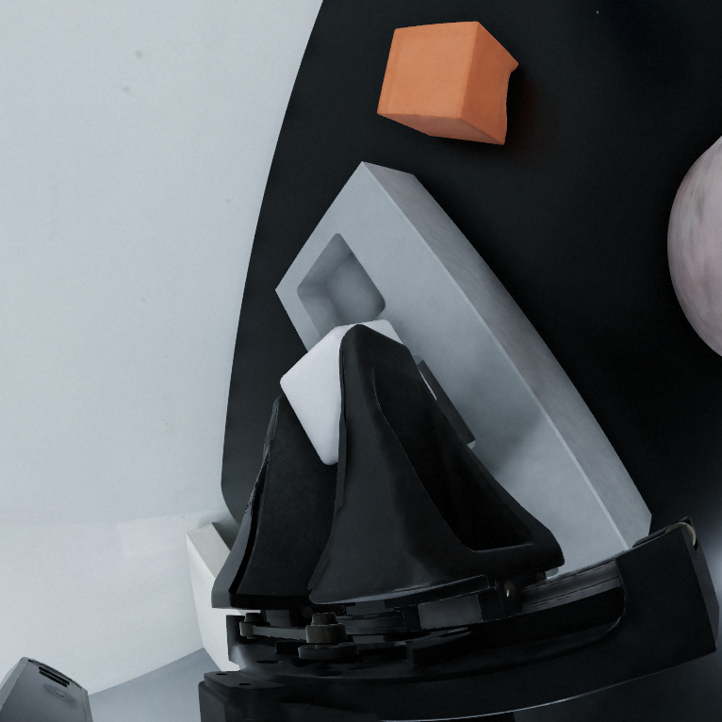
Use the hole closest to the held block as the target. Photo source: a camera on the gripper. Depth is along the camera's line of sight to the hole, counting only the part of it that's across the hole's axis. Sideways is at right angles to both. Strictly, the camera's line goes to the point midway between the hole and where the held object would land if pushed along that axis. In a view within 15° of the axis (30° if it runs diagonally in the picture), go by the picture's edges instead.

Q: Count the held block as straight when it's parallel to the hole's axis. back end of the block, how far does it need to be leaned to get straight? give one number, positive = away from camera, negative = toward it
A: +6°
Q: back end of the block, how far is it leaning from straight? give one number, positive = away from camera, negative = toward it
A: -6°
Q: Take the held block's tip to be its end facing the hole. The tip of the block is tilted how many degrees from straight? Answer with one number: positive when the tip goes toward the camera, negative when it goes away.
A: -6°
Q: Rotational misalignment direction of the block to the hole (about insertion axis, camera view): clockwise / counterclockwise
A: clockwise
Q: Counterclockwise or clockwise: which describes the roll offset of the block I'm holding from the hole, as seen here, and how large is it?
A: Clockwise, 2°.
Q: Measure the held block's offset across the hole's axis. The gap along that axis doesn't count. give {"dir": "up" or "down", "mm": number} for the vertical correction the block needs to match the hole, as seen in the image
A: {"dir": "down", "mm": 17.2}
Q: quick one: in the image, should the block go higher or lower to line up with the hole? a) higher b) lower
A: b
